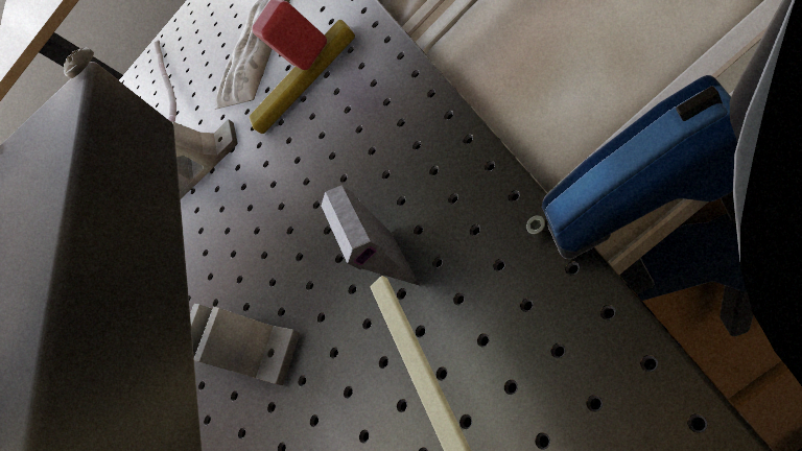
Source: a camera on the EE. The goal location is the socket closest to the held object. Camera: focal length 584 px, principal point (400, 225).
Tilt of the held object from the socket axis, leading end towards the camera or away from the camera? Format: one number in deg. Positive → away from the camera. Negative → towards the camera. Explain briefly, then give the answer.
Leading end at (378, 281)
50 mm back along its center line: (423, 376)
If it were straight, that would be at (425, 377)
The difference has a component of 1.2 px towards the camera
At about 1.35 px/mm, that's 1.2 / 1.35 = 0.9 mm
Its back end leans asin(0.9 / 50) = 1° that way, so its leading end points away from the camera
Answer: 1

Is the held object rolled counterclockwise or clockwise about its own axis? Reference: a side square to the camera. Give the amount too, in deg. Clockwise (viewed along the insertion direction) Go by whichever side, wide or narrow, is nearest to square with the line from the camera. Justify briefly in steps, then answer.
Across its leading end, its midline runs from (372, 287) to (384, 275)
Square to the camera, that would run from (369, 285) to (386, 277)
So it's rolled about 27° counterclockwise
Answer: 27° counterclockwise

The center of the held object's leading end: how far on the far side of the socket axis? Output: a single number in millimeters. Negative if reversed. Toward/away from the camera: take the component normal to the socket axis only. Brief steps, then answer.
Leading end at (378, 281), socket at (365, 256)
Gap along the axis ≈ 21.2 mm
Pushed straight in, it lands at (362, 248)
Its miss has a component of 7.7 px towards the camera
Scale that way ≈ 1.47 px/mm
Offset = 7.7 / 1.47 = 5.2 mm
Answer: -5.2
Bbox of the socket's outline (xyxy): [354, 247, 375, 264]
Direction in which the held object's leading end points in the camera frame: [-0.35, -0.63, 0.69]
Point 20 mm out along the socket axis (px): (380, 287)
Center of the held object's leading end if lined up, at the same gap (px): (381, 288)
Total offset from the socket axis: 5.2 mm
